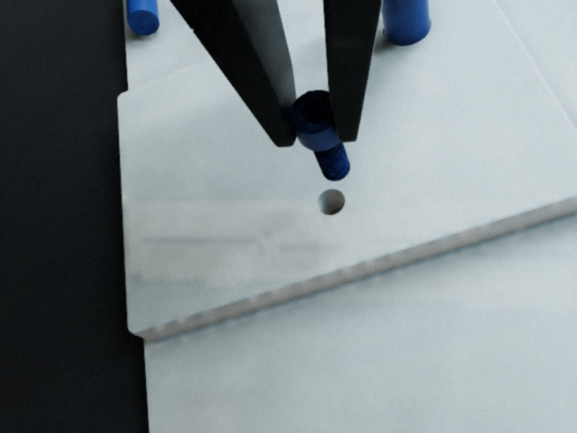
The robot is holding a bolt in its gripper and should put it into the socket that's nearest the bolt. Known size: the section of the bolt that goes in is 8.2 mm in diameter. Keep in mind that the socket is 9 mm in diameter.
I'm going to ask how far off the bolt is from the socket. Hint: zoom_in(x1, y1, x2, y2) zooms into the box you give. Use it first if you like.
zoom_in(270, 80, 420, 230)
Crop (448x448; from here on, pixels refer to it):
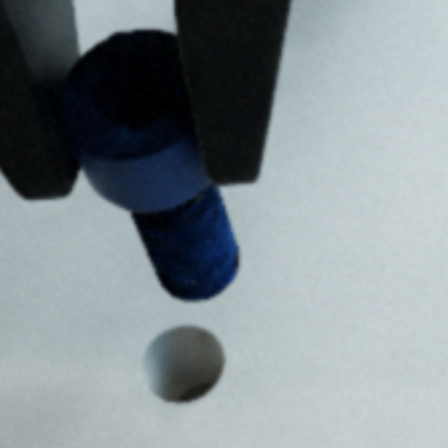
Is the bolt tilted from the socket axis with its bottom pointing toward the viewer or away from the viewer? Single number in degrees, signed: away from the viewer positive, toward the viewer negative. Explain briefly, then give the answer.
Bottom at (199,266)
20 mm back along its center line: (157,152)
If it were straight, that would be at (150,148)
The difference has a component of 6.5 px toward the viewer
At about 9.49 px/mm, that's 6.5 / 9.49 = 0.7 mm
Its top leans asin(0.7 / 20) = 2° that way, so its bottom points away from the viewer
Final answer: 2
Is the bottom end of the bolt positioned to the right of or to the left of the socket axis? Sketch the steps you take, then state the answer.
Bottom at (199,266), socket at (181,363)
Gap along the axis ≈ 17.1 mm
Pushed straight in, it lands at (232,347)
Its miss has a component of 53.5 px to the right
Scale that way ≈ 9.41 px/mm
Offset = 53.5 / 9.41 = 5.7 mm
Final answer: Right
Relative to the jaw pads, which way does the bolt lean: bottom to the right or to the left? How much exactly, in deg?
Left, 1°
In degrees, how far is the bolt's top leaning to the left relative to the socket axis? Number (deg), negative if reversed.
-1
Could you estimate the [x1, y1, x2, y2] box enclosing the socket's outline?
[140, 326, 223, 401]
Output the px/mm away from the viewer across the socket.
8.1
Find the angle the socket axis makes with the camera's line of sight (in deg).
30°
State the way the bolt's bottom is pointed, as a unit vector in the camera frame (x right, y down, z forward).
[0.26, 0.40, 0.88]
